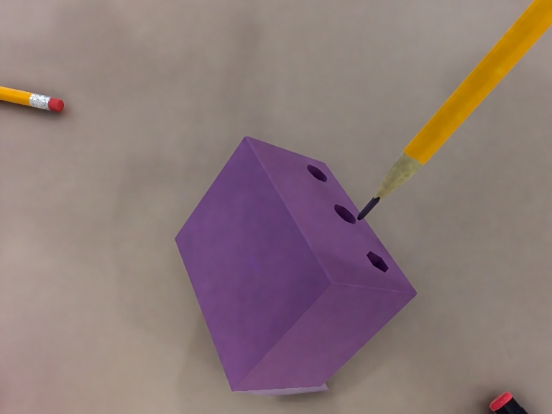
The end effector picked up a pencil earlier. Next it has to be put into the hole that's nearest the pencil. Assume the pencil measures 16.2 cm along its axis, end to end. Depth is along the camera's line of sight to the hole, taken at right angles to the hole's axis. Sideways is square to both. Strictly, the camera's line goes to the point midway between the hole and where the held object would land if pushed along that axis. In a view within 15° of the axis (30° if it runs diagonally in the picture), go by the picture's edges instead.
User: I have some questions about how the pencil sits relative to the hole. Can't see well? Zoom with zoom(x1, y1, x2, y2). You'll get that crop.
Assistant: zoom(300, 150, 430, 280)
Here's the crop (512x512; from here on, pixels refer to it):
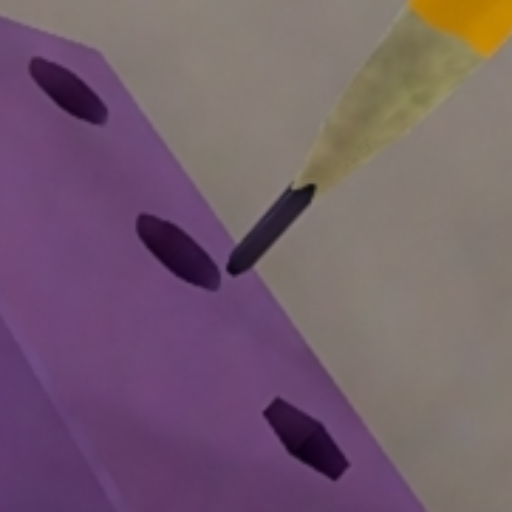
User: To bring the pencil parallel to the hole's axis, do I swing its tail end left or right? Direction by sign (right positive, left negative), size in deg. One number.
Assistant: 0
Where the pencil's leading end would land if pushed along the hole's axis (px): (209, 296)
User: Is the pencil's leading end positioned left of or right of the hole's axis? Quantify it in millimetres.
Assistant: Right, 4.2 mm
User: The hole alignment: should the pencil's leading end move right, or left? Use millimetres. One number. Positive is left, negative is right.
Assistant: 4.2
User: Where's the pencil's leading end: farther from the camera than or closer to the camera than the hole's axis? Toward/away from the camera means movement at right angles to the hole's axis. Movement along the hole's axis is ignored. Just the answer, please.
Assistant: Closer
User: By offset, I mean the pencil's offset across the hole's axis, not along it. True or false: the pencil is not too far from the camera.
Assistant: True
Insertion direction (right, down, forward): [-0.56, 0.71, 0.43]
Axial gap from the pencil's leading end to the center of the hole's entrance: 2.7 mm
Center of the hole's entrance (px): (178, 251)
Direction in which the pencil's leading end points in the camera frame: [-0.56, 0.71, 0.43]
